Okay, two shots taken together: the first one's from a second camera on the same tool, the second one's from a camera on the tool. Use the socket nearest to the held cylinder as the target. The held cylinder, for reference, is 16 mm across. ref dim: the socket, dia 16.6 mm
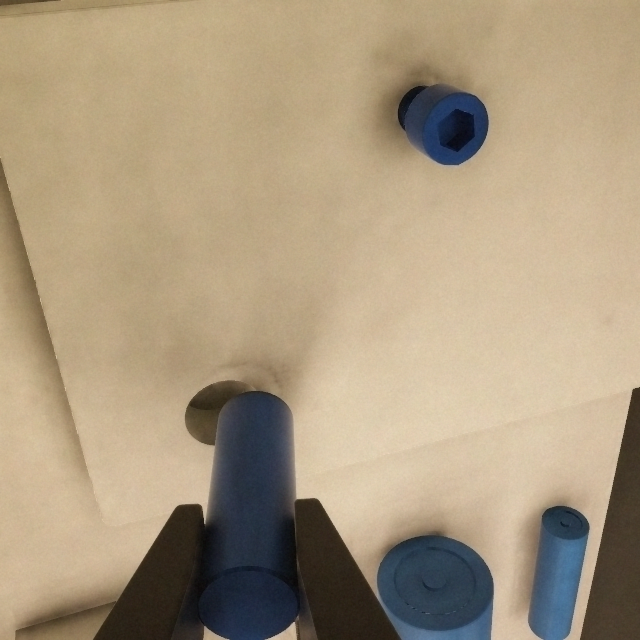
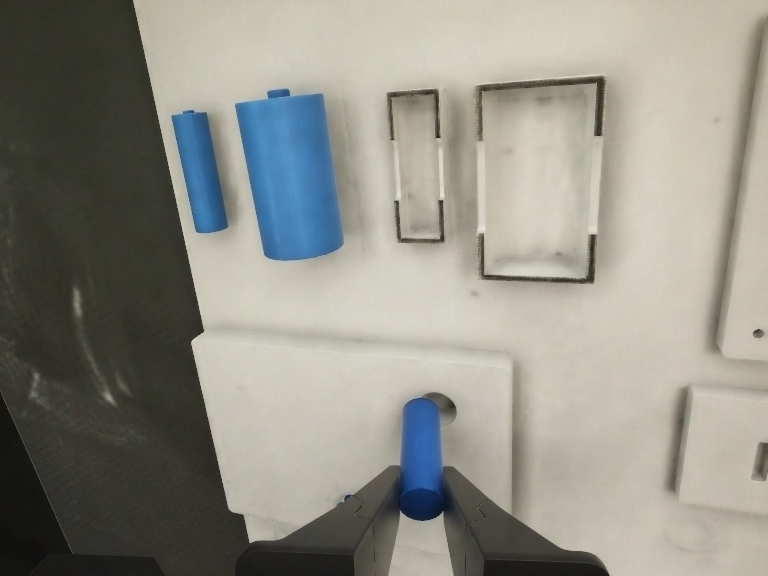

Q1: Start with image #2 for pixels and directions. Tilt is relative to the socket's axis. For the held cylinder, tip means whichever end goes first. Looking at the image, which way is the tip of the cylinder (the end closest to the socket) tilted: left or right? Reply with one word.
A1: left
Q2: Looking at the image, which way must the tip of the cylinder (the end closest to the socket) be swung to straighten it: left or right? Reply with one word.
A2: right
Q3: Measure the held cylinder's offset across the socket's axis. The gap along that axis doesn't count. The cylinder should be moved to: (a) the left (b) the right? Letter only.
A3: b
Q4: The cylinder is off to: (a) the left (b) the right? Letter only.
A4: a
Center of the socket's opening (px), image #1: [224, 413]
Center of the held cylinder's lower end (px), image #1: [256, 421]
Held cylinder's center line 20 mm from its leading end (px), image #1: [253, 482]
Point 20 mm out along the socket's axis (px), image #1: [245, 474]
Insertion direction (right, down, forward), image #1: [-0.31, -0.47, 0.82]
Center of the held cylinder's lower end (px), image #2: [420, 412]
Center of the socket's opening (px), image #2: [436, 409]
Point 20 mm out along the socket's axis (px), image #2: [425, 438]
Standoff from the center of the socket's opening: 4.3 mm
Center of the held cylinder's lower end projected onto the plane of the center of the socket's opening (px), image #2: [423, 407]
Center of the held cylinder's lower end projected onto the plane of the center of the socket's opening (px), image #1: [251, 409]
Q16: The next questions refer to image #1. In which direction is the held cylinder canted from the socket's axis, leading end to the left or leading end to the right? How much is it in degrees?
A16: 14 degrees right
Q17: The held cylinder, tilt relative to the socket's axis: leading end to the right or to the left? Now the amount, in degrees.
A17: 14 degrees right
